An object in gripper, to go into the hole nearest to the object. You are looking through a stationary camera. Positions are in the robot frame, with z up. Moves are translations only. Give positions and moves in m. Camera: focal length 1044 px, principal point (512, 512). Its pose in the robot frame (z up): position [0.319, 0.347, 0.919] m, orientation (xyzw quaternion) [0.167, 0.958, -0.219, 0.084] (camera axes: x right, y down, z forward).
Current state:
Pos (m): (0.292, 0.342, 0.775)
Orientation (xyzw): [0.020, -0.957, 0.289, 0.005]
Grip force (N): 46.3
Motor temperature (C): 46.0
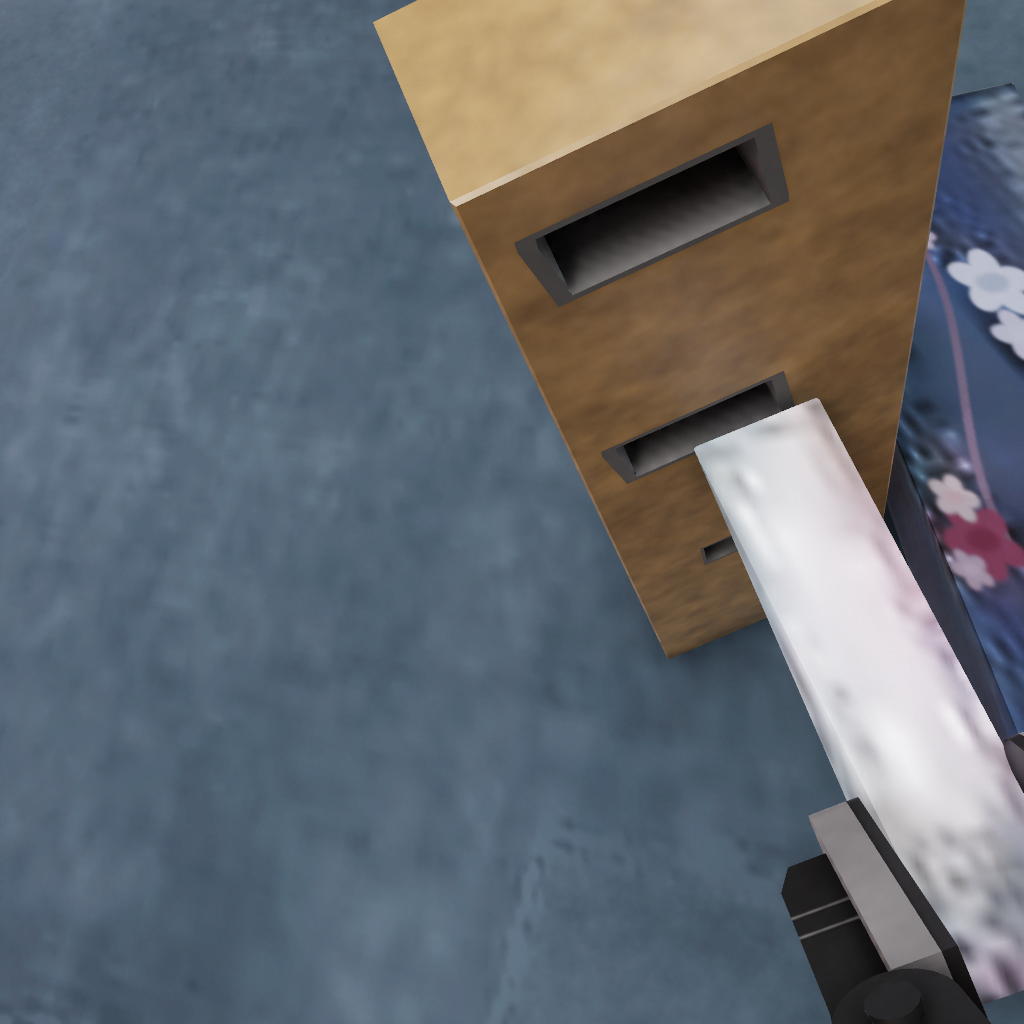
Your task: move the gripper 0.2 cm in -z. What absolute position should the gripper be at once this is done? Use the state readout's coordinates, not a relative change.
(0.292, 0.342, 0.773)
